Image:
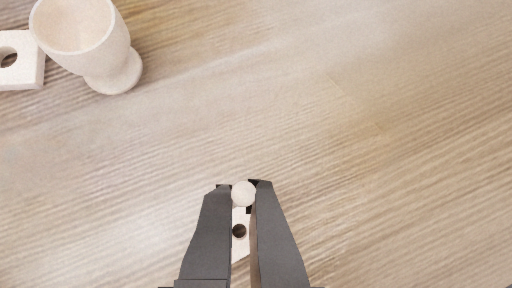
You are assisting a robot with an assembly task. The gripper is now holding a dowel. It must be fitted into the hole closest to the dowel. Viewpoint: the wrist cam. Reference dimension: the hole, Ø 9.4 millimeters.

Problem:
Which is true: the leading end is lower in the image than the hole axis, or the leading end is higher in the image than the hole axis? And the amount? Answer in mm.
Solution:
higher, 18.6 mm
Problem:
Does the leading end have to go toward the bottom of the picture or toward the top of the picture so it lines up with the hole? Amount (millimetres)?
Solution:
down, 18.6 mm
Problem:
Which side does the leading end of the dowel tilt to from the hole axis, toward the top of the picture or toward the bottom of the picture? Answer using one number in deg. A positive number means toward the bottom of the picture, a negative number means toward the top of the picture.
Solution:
-1
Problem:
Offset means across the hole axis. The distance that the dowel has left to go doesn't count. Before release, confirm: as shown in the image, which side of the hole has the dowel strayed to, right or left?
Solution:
Left
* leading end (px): (239, 198)
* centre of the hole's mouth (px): (239, 231)
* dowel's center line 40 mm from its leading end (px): (241, 193)
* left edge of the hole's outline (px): (231, 231)
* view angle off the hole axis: 3°
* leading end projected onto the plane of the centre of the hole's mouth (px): (238, 201)
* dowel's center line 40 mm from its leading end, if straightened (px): (241, 191)
